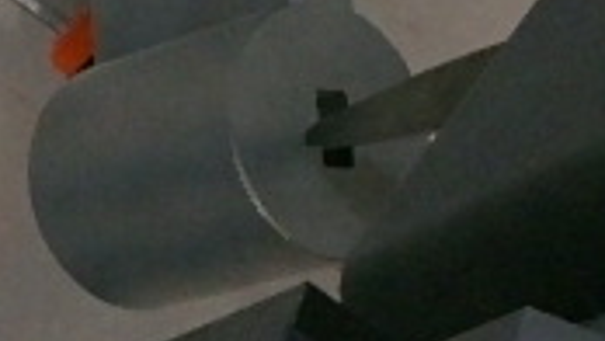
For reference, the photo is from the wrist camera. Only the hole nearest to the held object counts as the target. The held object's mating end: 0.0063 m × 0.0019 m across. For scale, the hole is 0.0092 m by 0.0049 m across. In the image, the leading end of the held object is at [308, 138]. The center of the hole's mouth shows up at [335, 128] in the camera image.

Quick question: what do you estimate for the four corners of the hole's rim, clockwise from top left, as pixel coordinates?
[315, 87], [347, 90], [355, 169], [323, 168]
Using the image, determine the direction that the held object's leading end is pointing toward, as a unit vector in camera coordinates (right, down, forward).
[-0.64, 0.16, 0.75]
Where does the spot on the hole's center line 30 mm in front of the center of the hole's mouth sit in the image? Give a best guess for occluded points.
[528, 73]
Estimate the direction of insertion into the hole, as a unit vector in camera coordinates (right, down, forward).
[-0.80, 0.21, 0.56]
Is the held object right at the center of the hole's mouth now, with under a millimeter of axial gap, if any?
Yes
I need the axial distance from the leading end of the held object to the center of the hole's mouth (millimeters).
0.3
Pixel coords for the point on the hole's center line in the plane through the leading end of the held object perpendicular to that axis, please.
[337, 128]
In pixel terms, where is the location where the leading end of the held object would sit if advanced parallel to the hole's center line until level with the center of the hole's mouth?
[306, 139]
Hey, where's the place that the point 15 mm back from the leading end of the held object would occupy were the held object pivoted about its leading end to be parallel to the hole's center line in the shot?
[402, 111]
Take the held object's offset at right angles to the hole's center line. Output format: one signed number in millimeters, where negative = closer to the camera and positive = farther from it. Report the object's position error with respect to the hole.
-4.7
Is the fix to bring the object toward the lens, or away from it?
Away from the lens, 4.7 mm.
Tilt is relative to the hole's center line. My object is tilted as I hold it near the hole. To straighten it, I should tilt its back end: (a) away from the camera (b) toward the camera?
a
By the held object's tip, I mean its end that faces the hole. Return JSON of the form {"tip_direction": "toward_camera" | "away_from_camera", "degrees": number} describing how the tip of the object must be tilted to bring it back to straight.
{"tip_direction": "toward_camera", "degrees": 15}
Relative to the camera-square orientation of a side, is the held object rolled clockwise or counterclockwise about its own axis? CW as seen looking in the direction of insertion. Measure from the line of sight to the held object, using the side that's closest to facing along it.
Clockwise
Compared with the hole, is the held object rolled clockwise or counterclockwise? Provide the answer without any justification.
Clockwise
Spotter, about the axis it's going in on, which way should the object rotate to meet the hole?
Counterclockwise
